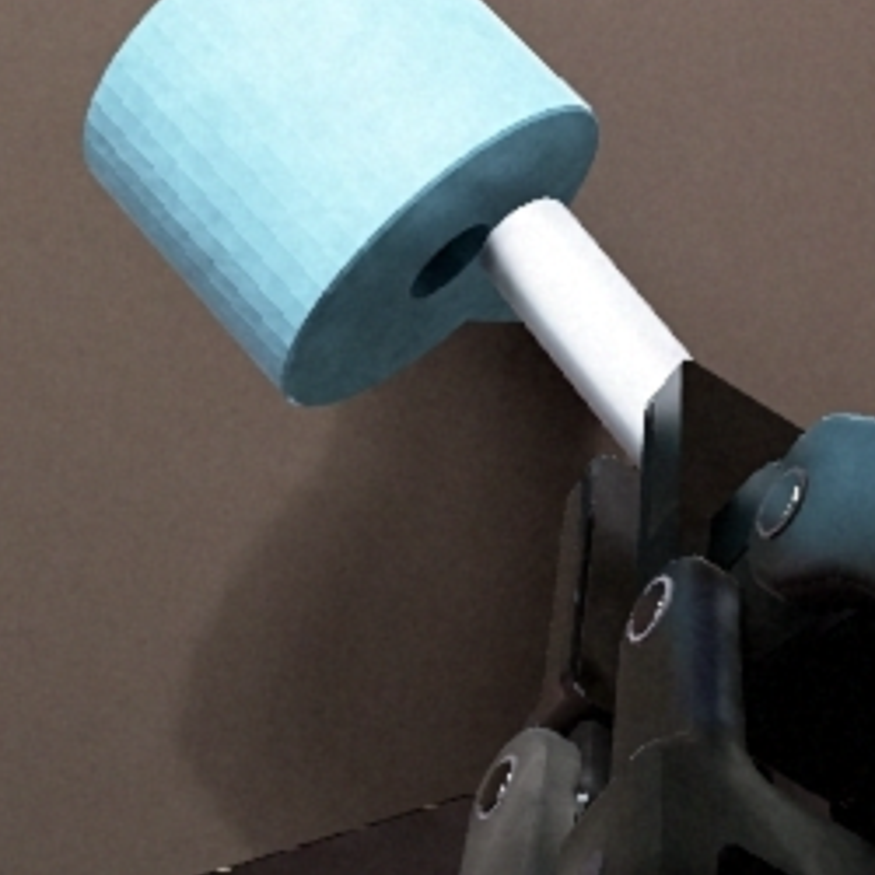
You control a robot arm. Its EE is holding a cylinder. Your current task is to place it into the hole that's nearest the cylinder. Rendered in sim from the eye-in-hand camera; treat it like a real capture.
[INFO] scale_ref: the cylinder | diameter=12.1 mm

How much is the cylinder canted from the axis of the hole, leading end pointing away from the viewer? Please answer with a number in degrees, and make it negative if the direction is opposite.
11

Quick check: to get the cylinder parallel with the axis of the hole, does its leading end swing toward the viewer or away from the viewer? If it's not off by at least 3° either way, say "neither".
Toward

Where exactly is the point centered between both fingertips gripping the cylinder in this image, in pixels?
(703, 475)

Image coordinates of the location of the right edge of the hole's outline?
(488, 225)

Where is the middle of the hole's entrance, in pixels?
(450, 261)

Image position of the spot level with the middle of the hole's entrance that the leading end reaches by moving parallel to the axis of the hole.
(485, 197)

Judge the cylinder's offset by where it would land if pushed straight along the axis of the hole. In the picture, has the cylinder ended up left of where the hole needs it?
No

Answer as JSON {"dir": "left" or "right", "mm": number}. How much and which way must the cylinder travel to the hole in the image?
{"dir": "left", "mm": 8.4}

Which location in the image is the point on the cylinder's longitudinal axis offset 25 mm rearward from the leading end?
(646, 389)

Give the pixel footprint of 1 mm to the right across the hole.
8.1

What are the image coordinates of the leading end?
(520, 234)

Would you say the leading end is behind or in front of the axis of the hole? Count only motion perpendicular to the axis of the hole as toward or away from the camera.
In front

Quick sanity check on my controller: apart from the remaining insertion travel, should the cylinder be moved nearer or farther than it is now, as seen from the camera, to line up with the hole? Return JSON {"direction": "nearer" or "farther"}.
{"direction": "farther"}
